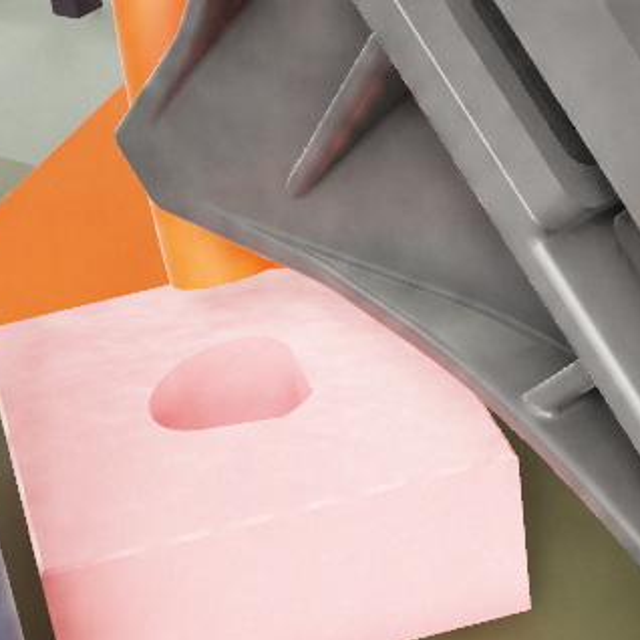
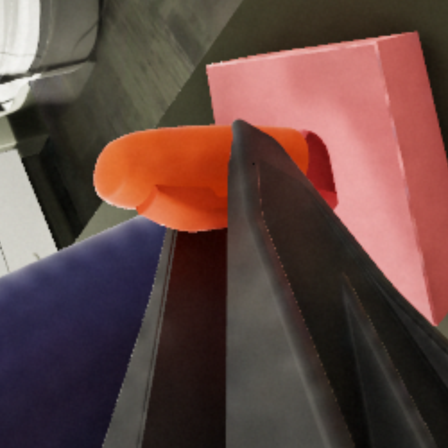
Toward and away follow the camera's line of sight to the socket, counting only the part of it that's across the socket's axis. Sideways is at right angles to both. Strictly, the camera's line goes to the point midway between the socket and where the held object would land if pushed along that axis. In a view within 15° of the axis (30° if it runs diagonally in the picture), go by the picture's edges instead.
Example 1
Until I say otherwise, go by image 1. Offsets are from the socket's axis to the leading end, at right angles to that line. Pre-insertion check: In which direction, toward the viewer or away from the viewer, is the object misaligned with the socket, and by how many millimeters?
Away from the viewer, 5.5 mm

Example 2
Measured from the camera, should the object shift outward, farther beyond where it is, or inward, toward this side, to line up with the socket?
Inward

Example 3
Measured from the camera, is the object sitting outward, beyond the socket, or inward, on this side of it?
Outward

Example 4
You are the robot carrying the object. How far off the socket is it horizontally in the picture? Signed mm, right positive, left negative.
+4.8 mm

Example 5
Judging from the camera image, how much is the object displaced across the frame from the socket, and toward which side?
4.8 mm toward the right

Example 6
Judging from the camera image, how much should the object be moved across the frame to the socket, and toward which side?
4.8 mm toward the left

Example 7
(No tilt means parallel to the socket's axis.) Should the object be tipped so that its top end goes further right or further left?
right

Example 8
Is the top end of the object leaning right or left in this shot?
Left.

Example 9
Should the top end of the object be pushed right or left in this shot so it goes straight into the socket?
Right.

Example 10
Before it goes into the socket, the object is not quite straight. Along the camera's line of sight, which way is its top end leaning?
Away from the camera

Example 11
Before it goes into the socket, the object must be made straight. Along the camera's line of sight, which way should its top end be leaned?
Toward the camera

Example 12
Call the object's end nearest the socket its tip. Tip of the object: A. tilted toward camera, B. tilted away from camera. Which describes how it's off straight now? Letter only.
A
